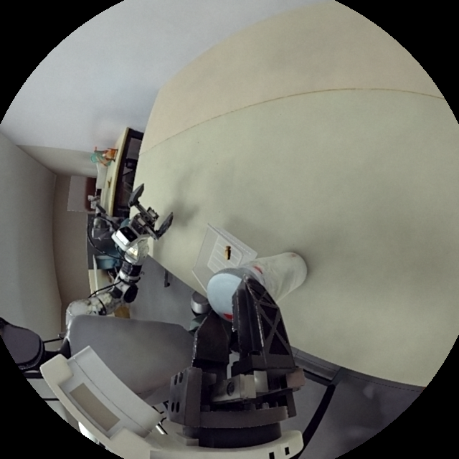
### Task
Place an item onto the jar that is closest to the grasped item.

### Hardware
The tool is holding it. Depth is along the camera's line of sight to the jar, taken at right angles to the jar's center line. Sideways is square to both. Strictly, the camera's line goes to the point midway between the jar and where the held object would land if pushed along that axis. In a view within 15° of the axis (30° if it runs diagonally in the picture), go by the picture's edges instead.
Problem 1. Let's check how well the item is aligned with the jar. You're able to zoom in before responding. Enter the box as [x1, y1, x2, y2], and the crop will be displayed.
[200, 240, 300, 340]
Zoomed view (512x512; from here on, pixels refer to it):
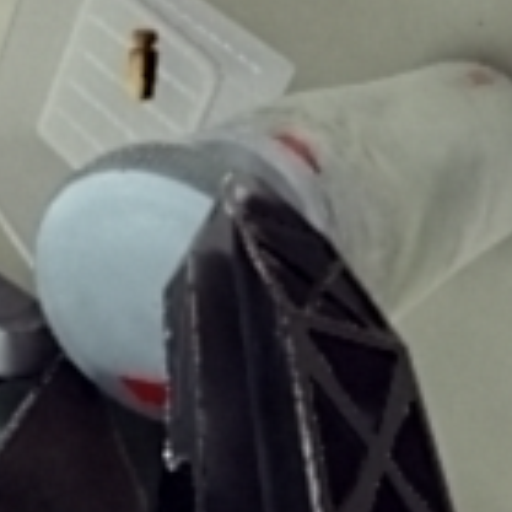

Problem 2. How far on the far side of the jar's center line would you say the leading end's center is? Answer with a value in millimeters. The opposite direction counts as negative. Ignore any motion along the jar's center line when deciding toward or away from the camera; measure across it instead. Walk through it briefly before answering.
Leading end at (183,280), jar at (216,260)
Gap along the axis ≈ 7.5 mm
Pushed straight on, it lands at (210,269)
Its miss has a component of 8.5 px farther from the camera
Scale that way ≈ 4.35 px/mm
Offset = 8.5 / 4.35 = 2.0 mm
Answer: 2.0

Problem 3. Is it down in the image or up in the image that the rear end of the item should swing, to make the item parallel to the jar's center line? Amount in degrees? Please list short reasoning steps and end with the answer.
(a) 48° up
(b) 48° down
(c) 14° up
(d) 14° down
Leading end at (183,280)
10 mm back along its center line: (153,309)
If it were straight, that would be at (142,296)
The difference has a component of 15.7 px down in the image
At about 6.18 px/mm, that's 15.7 / 6.18 = 2.5 mm
Its rear end leans asin(2.5 / 10) = 14° that way, so its leading end points up in the image
Answer: c

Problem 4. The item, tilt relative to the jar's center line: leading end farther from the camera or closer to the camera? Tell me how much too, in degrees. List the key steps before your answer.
Leading end at (183,280)
10 mm back along its center line: (153,309)
If it were straight, that would be at (142,296)
The difference has a component of 3.6 px closer to the camera
At about 4.36 px/mm, that's 3.6 / 4.36 = 0.8 mm
Its rear end leans asin(0.8 / 10) = 5° that way, so its leading end points farther from the camera
Answer: 5° farther
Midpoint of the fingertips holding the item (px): (160,288)
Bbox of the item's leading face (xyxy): [59, 140, 327, 404]
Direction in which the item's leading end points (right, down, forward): [0.50, -0.15, 0.85]
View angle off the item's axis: 41°
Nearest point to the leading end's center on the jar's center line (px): (188,271)
